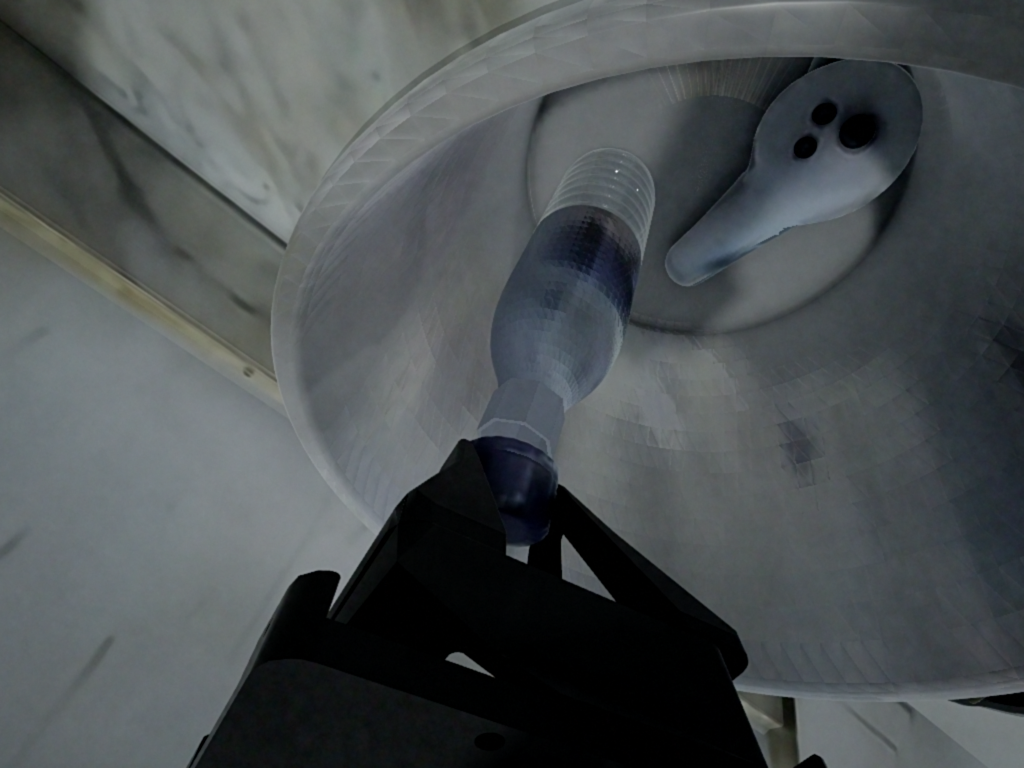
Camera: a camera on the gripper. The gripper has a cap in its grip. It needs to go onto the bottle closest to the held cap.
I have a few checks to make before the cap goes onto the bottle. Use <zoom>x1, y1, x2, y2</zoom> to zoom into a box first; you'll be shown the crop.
<zoom>430, 350, 590, 510</zoom>
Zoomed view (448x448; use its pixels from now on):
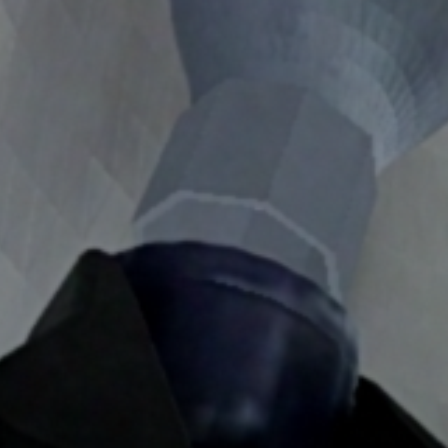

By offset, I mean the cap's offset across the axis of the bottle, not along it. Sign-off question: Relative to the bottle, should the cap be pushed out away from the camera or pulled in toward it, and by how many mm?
Out away from the camera, 5.5 mm

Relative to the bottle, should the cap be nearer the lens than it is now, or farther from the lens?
Farther

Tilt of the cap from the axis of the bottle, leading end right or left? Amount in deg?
Left, 5°

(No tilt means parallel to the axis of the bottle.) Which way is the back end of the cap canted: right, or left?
It's canted right.

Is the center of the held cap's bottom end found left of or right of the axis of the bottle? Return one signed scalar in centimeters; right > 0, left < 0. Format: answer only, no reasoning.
0.05

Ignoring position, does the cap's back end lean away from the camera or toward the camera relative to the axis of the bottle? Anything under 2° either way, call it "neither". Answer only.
Away
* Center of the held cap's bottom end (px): (224, 311)
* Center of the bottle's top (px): (236, 267)
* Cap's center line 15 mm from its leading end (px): (195, 422)
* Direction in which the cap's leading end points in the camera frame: [0.22, -0.75, 0.62]

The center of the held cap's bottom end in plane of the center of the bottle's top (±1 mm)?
No
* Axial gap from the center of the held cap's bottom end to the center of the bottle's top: 1.09 cm
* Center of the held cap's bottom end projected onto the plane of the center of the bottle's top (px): (249, 244)
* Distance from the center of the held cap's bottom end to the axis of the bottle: 0.55 cm
